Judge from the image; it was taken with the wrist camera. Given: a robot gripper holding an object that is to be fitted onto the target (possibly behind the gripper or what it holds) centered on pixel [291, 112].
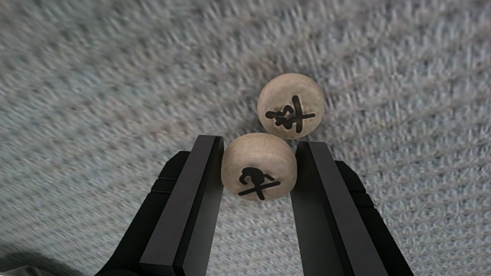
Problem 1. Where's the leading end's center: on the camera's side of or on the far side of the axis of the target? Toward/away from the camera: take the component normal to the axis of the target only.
far side
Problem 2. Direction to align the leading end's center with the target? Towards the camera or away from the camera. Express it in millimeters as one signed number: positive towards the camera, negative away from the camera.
10.0
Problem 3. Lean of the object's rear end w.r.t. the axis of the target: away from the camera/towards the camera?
away
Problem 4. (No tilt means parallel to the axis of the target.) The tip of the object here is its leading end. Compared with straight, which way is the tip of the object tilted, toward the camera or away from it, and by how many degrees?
Toward the camera, 10°
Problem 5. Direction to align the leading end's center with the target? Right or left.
right
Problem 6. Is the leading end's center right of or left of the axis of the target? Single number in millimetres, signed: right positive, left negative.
-13.5
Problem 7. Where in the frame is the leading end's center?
(258, 157)
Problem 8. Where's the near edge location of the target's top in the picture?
(289, 80)
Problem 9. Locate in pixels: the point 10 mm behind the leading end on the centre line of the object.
(258, 180)
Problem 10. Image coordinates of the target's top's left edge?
(259, 117)
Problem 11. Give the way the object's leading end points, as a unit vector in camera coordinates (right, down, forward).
[0.06, -0.65, 0.75]
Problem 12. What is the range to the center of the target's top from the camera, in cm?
7.5 cm
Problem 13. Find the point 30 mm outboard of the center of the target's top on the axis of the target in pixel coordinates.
(308, 164)
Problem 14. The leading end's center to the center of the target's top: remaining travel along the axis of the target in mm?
11.1 mm
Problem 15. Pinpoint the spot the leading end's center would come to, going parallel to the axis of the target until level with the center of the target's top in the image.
(258, 140)
